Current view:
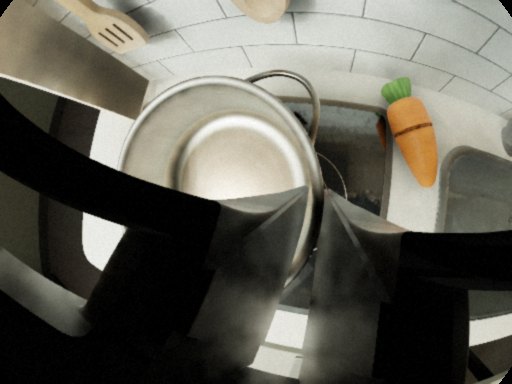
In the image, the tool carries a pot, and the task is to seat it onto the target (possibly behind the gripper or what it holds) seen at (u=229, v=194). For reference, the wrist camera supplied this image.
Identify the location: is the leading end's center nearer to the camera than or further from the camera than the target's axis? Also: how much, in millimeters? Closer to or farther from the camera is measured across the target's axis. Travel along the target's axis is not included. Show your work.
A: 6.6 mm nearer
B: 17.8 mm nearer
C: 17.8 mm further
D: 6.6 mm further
Leading end at [232, 190], target at [229, 194]
Gap along the axis ≈ 38.3 mm
Pushed straight on, it lands at [248, 192]
Its miss has a component of 19.0 px nearer to the camera
Scale that way ≈ 1.07 px/mm
Offset = 19.0 / 1.07 = 17.8 mm
So: B
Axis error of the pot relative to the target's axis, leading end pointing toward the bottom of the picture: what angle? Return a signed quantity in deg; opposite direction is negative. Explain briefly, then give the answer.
Leading end at [232, 190]
30 mm back along its center line: [212, 194]
If it were straight, that would be at [213, 187]
The difference has a component of 7.4 px toward the bottom of the picture
At about 1.76 px/mm, that's 7.4 / 1.76 = 4.2 mm
Its back end leans asin(4.2 / 30) = 8° that way, so its leading end points toward the top of the picture
So: -8
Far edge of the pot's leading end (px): [176, 183]
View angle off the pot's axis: 23 degrees
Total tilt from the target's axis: 8 degrees
